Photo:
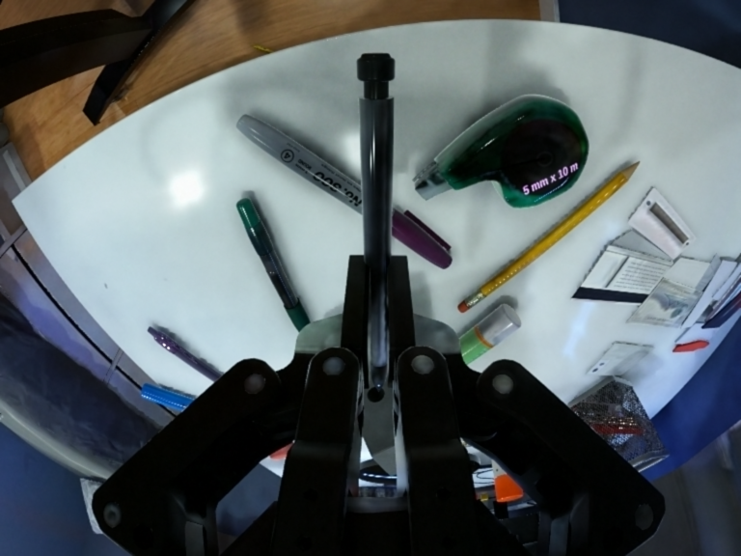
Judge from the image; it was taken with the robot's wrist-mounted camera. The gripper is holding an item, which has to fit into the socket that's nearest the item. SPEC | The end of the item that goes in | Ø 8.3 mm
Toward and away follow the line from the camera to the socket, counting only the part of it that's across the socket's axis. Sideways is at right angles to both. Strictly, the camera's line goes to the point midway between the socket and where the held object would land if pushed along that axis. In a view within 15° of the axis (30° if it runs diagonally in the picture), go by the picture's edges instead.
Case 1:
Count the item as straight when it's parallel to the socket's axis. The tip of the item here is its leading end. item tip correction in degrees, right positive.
13

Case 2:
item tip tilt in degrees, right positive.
-13

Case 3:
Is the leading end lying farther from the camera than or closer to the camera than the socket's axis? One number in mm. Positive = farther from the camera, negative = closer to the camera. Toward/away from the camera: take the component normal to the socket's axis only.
-5

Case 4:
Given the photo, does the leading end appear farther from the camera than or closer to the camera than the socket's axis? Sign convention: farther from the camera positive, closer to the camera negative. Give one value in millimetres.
-5

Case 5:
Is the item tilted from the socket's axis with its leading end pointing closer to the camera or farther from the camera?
farther

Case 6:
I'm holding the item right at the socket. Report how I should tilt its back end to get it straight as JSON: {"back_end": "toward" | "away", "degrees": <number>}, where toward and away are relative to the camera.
{"back_end": "away", "degrees": 6}

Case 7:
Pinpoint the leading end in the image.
x=378, y=390

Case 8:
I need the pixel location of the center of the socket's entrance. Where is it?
x=375, y=394

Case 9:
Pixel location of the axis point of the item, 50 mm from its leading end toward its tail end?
x=378, y=327

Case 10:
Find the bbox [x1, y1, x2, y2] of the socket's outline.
[367, 386, 384, 402]

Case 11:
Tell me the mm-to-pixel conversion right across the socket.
1.9

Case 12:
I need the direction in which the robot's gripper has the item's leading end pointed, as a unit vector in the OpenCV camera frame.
[0.02, 0.75, 0.67]

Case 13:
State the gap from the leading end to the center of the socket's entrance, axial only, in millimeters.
11 mm

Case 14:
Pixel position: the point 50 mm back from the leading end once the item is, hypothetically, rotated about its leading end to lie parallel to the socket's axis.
x=346, y=330

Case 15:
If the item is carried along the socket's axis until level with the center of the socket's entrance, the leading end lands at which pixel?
x=383, y=399
